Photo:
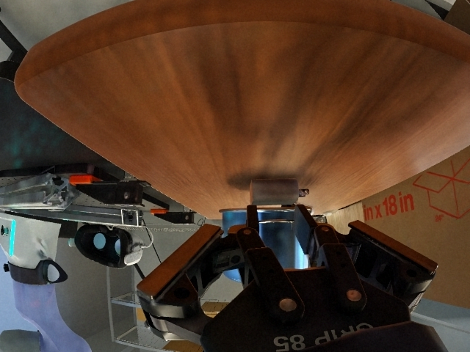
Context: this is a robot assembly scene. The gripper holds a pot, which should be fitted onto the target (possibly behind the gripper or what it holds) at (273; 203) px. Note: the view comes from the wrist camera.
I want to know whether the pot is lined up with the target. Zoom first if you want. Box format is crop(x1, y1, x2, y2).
crop(200, 120, 360, 280)
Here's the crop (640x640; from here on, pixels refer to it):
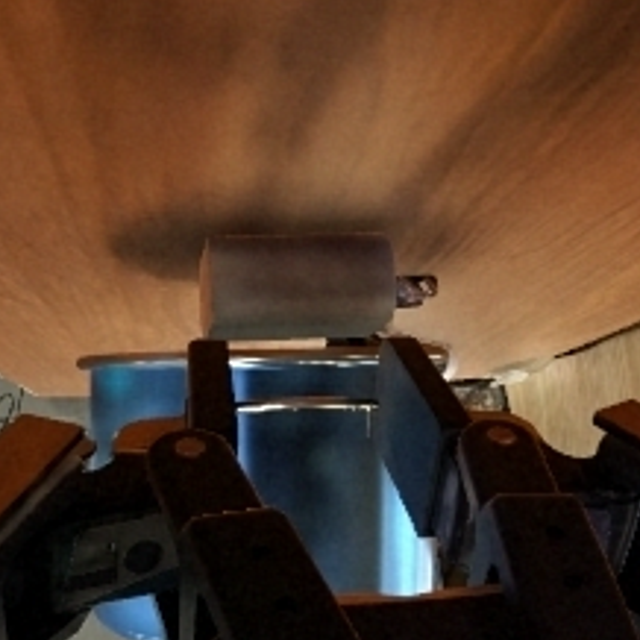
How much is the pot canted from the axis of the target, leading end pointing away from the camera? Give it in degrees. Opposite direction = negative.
-6
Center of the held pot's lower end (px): (262, 356)
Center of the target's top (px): (294, 333)
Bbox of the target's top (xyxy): [201, 319, 396, 345]
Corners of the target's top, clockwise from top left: (209, 326), (396, 319), (367, 339), (201, 345)
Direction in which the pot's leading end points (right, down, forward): [0.00, -0.98, 0.19]
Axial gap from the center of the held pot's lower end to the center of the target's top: 5.9 mm
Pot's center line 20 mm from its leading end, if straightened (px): (265, 432)
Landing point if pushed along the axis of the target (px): (261, 334)
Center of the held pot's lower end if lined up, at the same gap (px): (295, 355)
